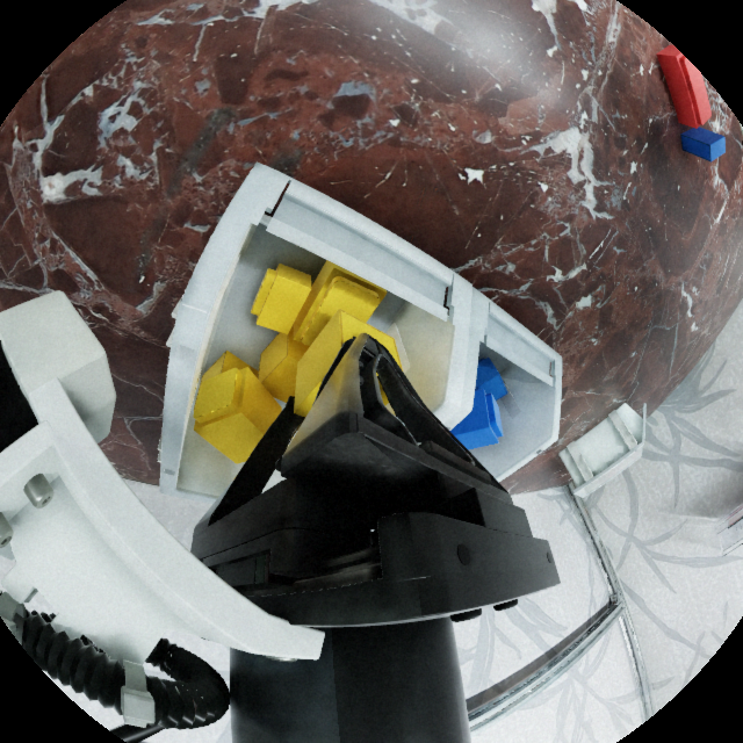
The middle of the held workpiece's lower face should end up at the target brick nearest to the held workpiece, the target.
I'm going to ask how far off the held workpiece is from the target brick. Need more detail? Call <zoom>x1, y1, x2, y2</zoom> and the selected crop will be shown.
<zoom>270, 270, 440, 440</zoom>
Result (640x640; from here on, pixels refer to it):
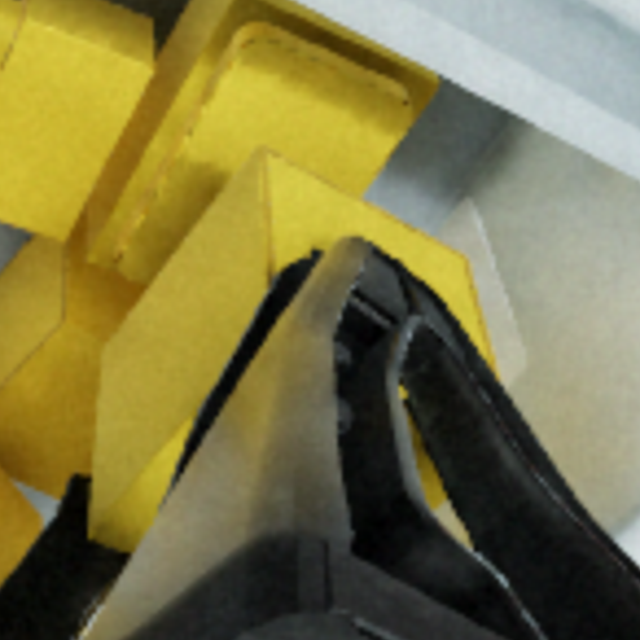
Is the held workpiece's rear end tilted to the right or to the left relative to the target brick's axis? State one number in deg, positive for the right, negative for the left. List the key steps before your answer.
Leading end at (280, 303)
10 mm back along its center line: (284, 356)
If it were straight, that would be at (290, 355)
The difference has a component of 6.0 px to the left
At about 8.16 px/mm, that's 6.0 / 8.16 = 0.7 mm
Its rear end leans asin(0.7 / 10) = 4° that way, so its leading end points to the right
So: -4
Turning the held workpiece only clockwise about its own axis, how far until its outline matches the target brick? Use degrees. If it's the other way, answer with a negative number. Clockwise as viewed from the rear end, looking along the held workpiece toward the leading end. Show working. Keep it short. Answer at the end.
Across its leading end, its midline runs from (173, 252) to (378, 350)
Matched to the target brick, that would run from (168, 259) to (383, 344)
So it's rolled about 5° clockwise
So: -5
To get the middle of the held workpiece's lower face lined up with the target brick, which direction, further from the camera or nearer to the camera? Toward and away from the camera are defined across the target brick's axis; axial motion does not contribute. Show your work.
Leading end at (280, 303), target brick at (260, 192)
Gap along the axis ≈ 17.1 mm
Pushed straight on, it lands at (265, 225)
Its miss has a component of 33.2 px further from the camera
Scale that way ≈ 5.83 px/mm
Offset = 33.2 / 5.83 = 5.7 mm
So: Nearer
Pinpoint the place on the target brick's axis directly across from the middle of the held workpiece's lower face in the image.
(274, 269)
